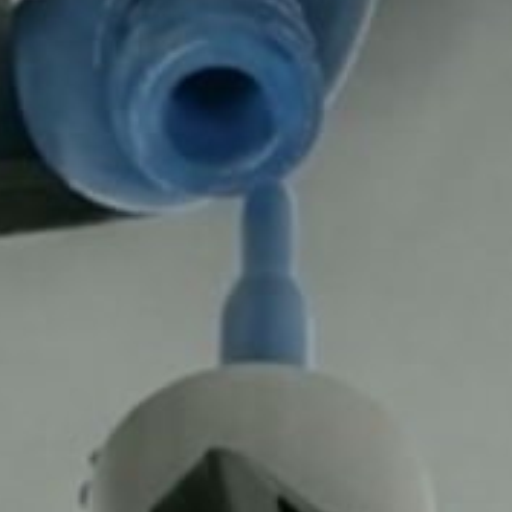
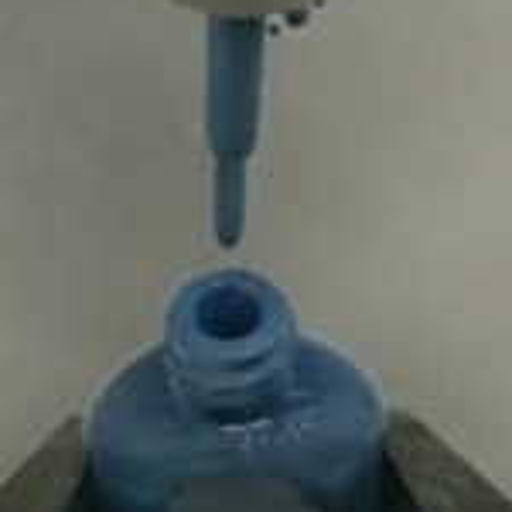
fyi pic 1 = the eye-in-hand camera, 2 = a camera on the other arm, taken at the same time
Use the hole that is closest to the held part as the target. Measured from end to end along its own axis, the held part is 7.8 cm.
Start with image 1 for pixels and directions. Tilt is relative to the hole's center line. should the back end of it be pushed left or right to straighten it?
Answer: right

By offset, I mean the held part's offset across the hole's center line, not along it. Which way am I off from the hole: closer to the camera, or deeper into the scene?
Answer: Deeper into the scene.

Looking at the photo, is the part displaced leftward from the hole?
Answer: No

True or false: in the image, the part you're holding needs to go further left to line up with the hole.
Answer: True
